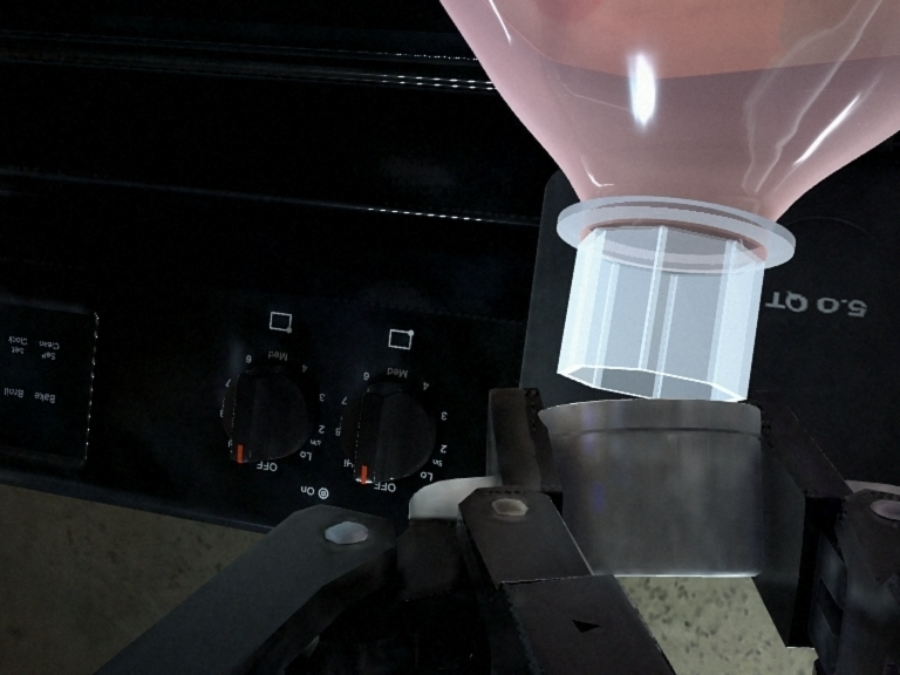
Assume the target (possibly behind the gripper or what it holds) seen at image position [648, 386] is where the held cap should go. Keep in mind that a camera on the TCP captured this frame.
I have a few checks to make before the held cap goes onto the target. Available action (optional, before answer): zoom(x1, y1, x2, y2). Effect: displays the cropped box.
zoom(510, 290, 870, 650)
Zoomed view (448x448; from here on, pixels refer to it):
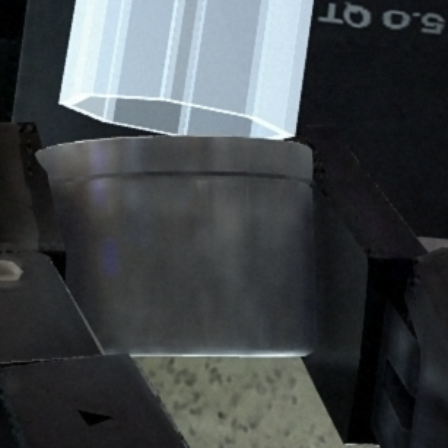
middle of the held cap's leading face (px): (169, 151)
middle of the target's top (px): (172, 120)
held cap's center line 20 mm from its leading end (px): (176, 325)
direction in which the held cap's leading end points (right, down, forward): [0.00, -0.98, 0.22]
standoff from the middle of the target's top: 3 mm
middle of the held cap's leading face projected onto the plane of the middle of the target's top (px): (172, 126)
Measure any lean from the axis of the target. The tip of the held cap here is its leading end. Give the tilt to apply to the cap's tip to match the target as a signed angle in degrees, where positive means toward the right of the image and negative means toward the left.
+10°
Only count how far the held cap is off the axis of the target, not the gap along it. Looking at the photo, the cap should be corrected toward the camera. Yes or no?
Yes
